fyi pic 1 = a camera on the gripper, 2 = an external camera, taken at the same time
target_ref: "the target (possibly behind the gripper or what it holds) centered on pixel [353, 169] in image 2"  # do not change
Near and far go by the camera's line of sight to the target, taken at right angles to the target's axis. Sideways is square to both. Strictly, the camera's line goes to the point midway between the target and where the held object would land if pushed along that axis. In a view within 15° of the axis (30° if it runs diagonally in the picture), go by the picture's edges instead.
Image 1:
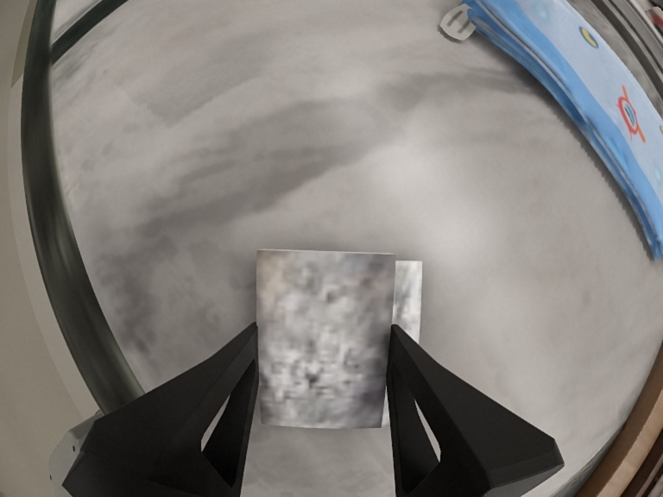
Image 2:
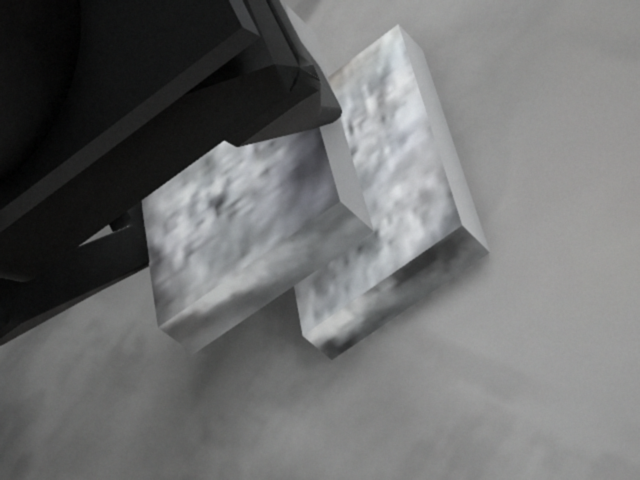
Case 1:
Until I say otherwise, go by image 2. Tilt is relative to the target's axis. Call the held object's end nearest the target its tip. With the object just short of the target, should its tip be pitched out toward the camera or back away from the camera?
Out toward the camera
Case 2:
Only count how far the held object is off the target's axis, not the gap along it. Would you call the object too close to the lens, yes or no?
No
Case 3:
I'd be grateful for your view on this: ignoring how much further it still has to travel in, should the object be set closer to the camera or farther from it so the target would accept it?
closer
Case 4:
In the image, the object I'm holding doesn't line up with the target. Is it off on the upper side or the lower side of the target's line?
lower
